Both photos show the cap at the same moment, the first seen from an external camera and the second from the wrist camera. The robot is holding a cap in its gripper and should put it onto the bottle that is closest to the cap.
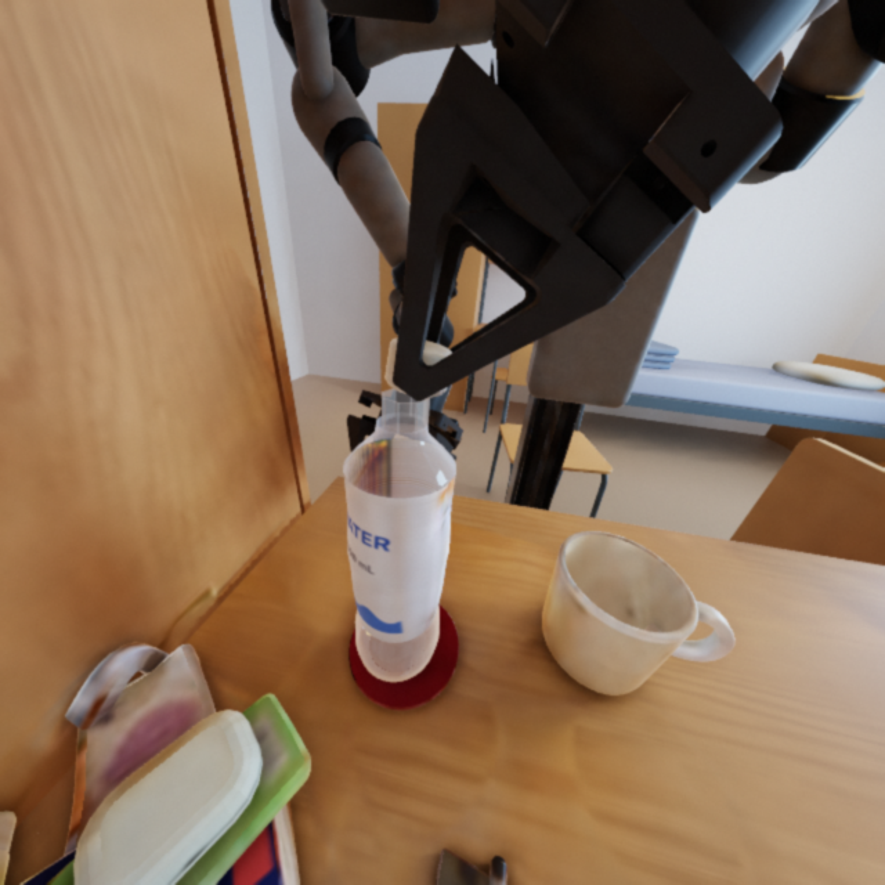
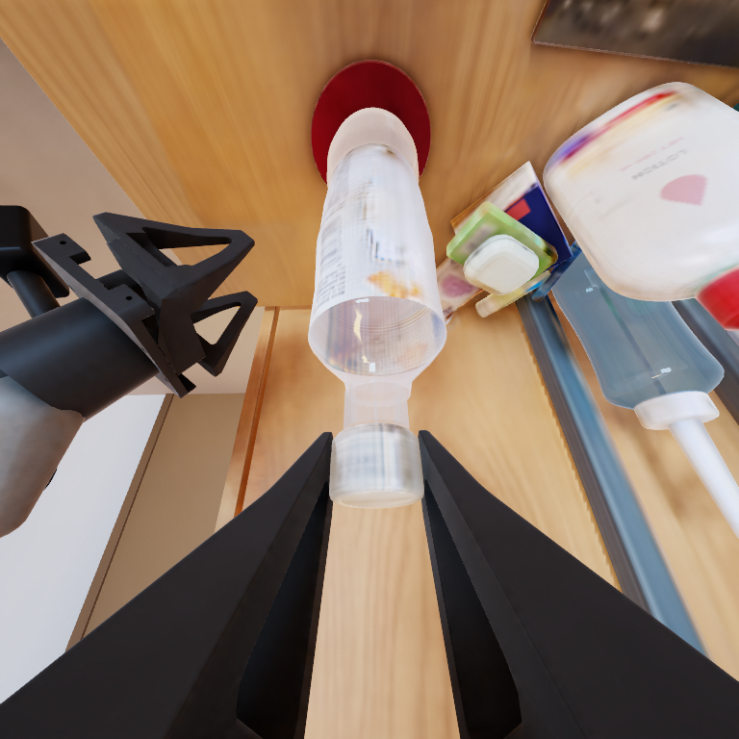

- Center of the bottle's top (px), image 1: (405, 395)
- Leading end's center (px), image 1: (415, 386)
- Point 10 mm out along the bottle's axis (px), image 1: (405, 374)
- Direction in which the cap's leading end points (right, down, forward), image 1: [-0.22, 0.85, 0.48]
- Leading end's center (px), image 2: (375, 439)
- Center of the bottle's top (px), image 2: (376, 429)
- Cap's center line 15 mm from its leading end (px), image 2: (376, 485)
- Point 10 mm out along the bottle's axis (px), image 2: (376, 457)
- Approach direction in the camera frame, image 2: [-0.01, -0.87, 0.48]
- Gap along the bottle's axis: 4.8 mm
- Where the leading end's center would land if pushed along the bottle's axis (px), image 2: (374, 425)
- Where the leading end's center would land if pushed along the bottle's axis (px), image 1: (415, 396)
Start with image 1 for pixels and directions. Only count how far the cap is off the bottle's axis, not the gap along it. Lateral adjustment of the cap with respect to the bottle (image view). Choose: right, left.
Left
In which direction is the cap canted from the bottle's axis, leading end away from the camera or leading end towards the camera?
Away
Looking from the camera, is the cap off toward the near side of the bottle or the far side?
Near side
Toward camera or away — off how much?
0.9 mm toward the camera.
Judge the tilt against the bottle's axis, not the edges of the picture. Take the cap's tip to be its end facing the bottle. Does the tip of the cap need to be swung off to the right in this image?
Yes.
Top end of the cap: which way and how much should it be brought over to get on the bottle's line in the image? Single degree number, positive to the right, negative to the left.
-8°
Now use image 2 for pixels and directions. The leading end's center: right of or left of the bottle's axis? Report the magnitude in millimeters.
Left, 0.4 mm
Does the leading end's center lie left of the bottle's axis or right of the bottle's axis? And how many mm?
Left, 0.4 mm
